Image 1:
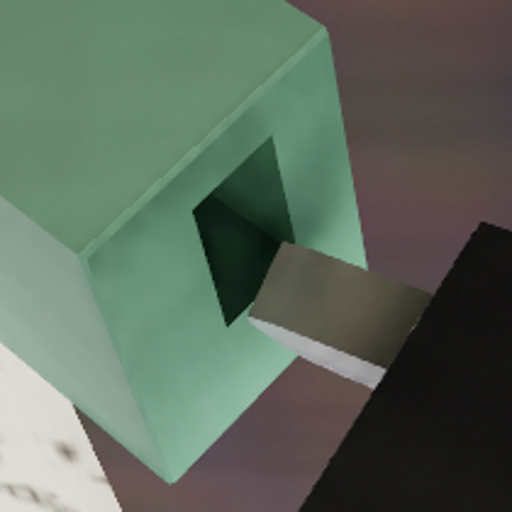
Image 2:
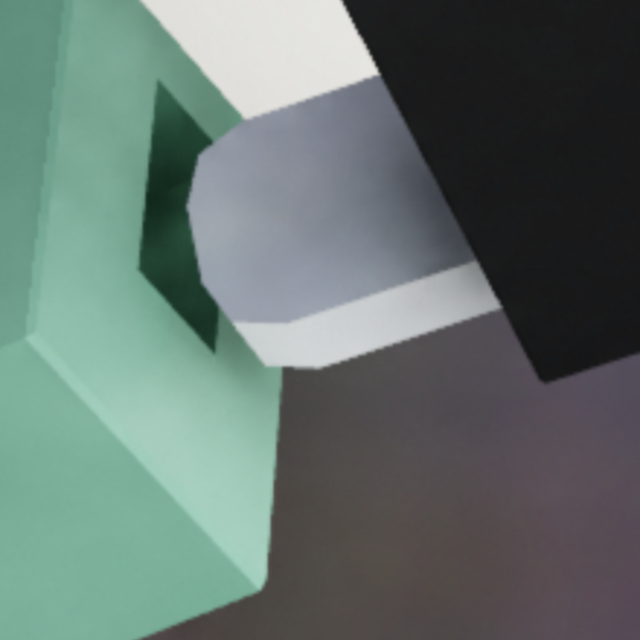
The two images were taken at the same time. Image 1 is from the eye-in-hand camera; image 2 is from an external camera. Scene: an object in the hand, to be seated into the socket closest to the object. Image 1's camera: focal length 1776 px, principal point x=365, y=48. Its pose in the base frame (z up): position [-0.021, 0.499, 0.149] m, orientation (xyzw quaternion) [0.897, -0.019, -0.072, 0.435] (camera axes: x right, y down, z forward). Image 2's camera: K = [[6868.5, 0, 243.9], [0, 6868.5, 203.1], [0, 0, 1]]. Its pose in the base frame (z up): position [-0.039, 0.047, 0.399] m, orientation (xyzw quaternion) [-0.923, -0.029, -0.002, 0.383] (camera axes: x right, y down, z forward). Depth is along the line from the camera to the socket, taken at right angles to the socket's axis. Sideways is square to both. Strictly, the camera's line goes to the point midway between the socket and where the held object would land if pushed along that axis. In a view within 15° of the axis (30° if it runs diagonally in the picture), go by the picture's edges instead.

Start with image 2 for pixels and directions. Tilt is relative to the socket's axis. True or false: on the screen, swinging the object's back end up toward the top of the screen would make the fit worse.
False

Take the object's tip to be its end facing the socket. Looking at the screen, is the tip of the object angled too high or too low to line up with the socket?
Too high

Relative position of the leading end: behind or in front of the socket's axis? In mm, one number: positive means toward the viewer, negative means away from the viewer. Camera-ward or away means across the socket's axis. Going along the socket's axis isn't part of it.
5.4

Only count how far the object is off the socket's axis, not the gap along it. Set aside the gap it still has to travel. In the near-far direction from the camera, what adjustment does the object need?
Move it farther from the camera.

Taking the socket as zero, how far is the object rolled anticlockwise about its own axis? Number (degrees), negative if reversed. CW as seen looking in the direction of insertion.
19

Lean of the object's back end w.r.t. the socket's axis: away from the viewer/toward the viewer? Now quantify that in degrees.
Away, 13°

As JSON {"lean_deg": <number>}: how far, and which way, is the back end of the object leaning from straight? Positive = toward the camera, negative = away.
{"lean_deg": -13}
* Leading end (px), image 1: x=280, y=296
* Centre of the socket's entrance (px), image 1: x=248, y=234
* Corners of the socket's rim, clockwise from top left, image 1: x=191, y=210, x=271, y=134, x=298, y=256, x=226, y=328
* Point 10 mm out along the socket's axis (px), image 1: x=337, y=298
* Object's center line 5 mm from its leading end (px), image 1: x=329, y=315
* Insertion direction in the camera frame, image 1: [-0.75, -0.47, 0.46]
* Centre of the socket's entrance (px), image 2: x=185, y=215
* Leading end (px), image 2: x=212, y=266
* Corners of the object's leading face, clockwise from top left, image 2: x=178, y=161, x=213, y=206, x=245, y=372, x=210, y=328
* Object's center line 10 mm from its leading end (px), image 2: x=351, y=220
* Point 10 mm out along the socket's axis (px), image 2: x=310, y=162
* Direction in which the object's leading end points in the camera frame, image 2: [-0.93, 0.31, 0.21]
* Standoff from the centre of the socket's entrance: 2.8 mm
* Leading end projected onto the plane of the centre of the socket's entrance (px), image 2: x=176, y=281
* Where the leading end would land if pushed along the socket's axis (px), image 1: x=256, y=278

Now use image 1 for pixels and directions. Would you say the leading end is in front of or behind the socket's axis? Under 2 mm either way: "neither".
Behind

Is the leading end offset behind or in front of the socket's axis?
Behind
